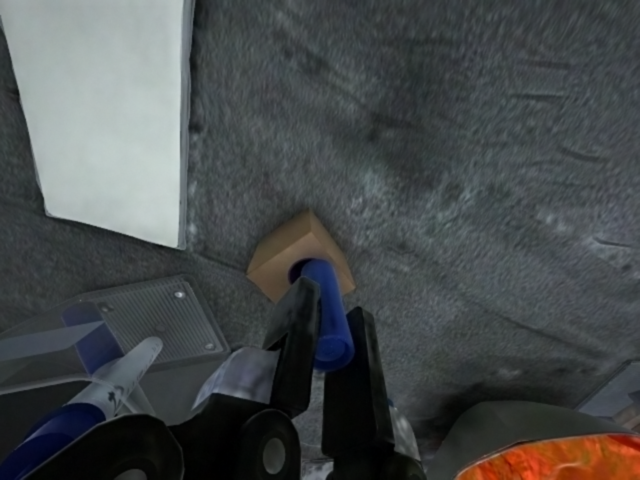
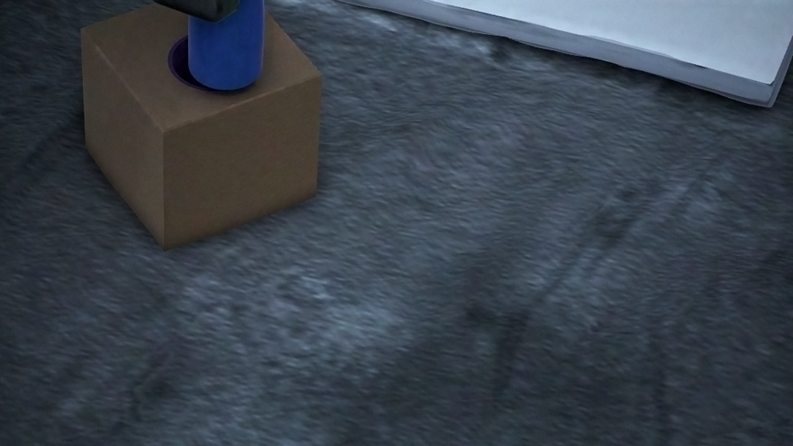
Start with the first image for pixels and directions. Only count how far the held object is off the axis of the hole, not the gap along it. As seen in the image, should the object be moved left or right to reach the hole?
Left

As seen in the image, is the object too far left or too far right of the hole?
Too far right

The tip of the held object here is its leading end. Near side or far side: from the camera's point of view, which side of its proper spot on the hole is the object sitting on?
Near side
